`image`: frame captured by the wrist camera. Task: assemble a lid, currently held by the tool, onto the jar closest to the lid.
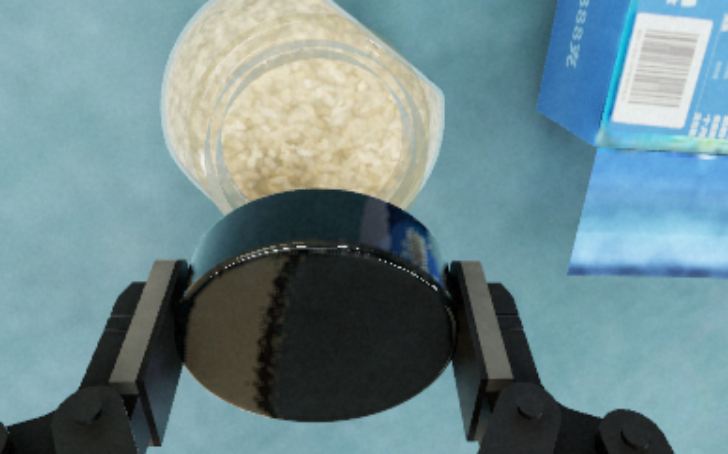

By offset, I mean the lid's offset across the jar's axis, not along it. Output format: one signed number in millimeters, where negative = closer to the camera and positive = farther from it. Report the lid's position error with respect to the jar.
27
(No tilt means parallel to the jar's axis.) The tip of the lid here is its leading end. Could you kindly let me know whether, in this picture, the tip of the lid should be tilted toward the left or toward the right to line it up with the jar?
The tip should be tilted toward the left.
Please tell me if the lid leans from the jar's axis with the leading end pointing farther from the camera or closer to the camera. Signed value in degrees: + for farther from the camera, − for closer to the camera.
-16
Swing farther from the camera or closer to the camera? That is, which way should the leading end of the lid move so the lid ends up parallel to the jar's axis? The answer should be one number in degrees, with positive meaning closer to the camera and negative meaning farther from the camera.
-16
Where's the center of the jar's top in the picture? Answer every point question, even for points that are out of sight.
[319, 159]
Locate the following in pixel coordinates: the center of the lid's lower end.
[321, 287]
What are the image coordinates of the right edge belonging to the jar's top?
[427, 138]
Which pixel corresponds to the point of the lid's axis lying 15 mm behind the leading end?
[319, 334]
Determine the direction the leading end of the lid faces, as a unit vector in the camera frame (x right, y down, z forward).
[-0.04, -0.60, 0.80]
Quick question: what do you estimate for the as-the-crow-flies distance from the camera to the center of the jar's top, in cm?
16.5 cm
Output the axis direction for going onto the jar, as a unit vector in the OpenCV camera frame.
[-0.17, -0.33, 0.93]
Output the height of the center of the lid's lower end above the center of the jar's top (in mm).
20 mm
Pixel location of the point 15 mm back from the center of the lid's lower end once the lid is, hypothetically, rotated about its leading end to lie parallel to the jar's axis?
[326, 319]
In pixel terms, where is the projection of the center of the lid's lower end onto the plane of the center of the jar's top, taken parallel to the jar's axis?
[315, 252]
